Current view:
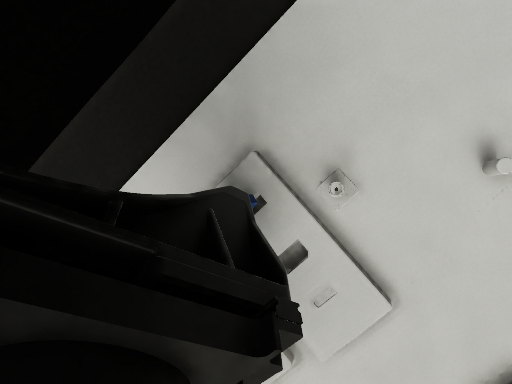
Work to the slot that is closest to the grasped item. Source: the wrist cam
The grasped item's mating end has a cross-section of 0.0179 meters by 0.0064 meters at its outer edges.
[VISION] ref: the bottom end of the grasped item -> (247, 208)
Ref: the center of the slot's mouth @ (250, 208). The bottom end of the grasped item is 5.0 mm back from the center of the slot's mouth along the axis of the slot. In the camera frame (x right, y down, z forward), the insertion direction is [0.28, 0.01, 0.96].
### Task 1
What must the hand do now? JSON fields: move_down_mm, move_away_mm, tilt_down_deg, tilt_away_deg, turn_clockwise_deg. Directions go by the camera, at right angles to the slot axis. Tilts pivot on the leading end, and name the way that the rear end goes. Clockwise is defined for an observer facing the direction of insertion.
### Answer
{"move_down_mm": 0.4, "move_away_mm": -0.3, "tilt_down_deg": 4, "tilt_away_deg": -28, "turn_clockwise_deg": 0}
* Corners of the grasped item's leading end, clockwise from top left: (252, 194), (257, 202), (241, 222), (237, 214)
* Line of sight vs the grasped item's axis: 46°
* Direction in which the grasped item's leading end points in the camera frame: [0.70, 0.02, 0.71]
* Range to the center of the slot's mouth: 19.6 cm
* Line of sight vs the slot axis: 18°
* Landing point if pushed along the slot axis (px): (249, 208)
